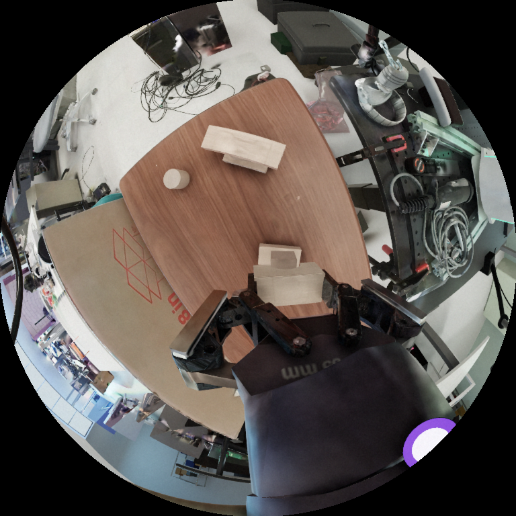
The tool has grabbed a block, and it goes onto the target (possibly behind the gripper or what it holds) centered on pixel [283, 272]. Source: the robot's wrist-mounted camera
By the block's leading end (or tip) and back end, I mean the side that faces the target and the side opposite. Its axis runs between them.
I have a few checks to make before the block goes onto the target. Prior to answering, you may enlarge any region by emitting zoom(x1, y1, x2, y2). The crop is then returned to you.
zoom(240, 230, 340, 330)
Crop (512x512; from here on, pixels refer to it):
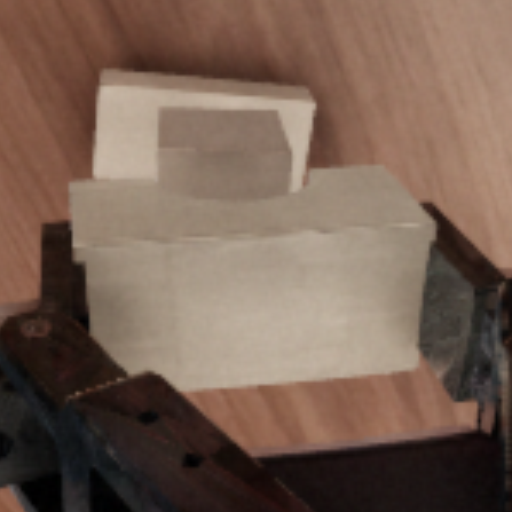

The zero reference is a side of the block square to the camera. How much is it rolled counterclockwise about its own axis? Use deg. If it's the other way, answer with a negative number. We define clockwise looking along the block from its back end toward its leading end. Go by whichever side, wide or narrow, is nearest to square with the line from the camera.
-22

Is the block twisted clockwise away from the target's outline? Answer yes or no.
No

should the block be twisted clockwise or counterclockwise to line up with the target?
clockwise

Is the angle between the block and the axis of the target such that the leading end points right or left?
Left

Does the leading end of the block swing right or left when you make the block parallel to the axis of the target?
Right

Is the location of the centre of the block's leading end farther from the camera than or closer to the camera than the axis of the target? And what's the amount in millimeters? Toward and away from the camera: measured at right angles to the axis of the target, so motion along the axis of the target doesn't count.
4 mm closer

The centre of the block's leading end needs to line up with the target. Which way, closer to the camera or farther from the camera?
Farther

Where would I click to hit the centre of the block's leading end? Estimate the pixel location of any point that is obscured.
[229, 242]

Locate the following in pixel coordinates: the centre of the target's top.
[222, 216]

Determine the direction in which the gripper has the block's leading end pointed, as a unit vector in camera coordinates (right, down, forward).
[-0.04, -0.31, 0.95]

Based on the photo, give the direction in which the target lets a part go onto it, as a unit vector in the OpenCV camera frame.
[0.08, -0.35, 0.93]

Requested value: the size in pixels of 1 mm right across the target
4.6

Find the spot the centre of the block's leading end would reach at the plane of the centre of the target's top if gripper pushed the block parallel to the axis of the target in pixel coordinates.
[224, 200]

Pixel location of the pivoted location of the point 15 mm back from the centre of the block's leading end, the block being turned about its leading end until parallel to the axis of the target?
[234, 279]

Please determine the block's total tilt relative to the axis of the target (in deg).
7
